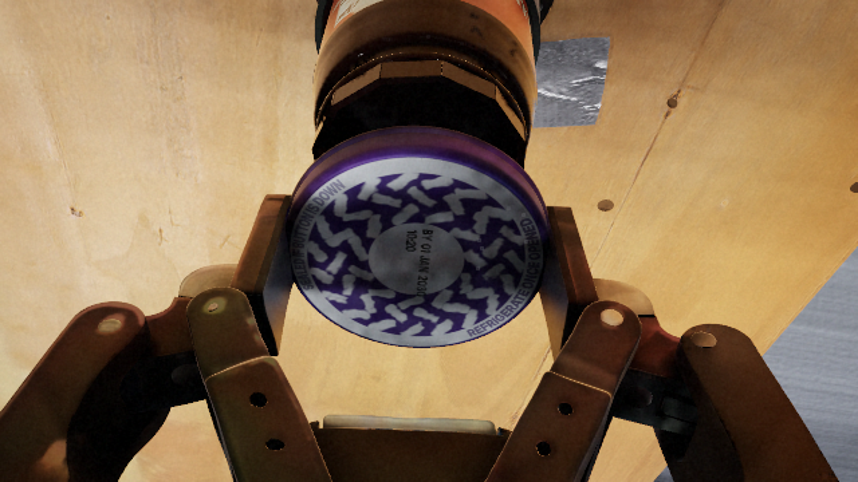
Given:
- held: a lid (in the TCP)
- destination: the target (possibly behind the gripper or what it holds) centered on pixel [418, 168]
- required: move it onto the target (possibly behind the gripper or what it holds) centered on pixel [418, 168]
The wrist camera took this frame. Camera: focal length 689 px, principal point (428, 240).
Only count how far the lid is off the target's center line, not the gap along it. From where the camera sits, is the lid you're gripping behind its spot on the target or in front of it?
Behind
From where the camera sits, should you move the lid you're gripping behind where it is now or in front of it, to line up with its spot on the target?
In front
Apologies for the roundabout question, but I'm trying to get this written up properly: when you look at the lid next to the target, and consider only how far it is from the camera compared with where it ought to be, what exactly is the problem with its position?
It's too far from the camera
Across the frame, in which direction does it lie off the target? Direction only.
right
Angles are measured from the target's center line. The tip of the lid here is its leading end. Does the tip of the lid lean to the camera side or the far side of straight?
It leans to the far side, by 4°.
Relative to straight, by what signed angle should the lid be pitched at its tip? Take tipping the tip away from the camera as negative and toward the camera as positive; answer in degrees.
+4°
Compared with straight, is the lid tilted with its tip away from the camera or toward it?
It's tilted with its tip away from the camera.
